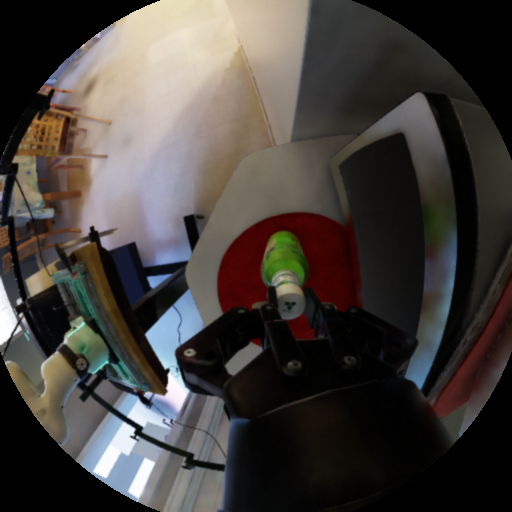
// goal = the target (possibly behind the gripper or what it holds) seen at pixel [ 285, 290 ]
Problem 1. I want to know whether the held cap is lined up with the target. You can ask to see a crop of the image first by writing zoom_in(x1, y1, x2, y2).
zoom_in(240, 250, 340, 350)
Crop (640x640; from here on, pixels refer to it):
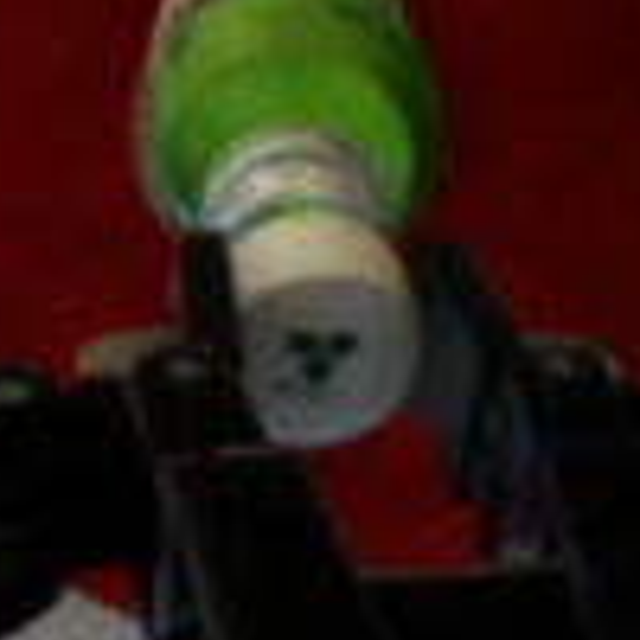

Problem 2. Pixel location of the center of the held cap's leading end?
[304, 298]

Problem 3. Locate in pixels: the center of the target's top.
[294, 259]

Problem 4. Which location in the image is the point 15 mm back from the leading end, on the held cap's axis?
[317, 355]

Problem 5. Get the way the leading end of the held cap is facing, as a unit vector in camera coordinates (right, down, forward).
[0.02, -0.34, 0.94]

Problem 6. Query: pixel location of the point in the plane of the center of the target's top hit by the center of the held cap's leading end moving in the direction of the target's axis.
[300, 229]

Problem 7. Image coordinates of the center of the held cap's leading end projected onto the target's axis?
[297, 329]

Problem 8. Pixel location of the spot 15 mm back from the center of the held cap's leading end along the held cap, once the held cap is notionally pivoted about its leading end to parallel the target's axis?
[307, 350]

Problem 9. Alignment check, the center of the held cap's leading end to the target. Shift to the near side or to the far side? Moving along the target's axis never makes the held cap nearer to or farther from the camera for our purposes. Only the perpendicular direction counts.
far side

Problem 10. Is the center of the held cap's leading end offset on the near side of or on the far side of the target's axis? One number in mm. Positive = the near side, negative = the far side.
5

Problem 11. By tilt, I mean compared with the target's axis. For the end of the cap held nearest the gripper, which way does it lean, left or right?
right

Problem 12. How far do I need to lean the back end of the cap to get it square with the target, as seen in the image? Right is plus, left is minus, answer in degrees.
-5°

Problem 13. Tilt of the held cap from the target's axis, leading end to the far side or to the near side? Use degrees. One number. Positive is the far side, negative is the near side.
-4
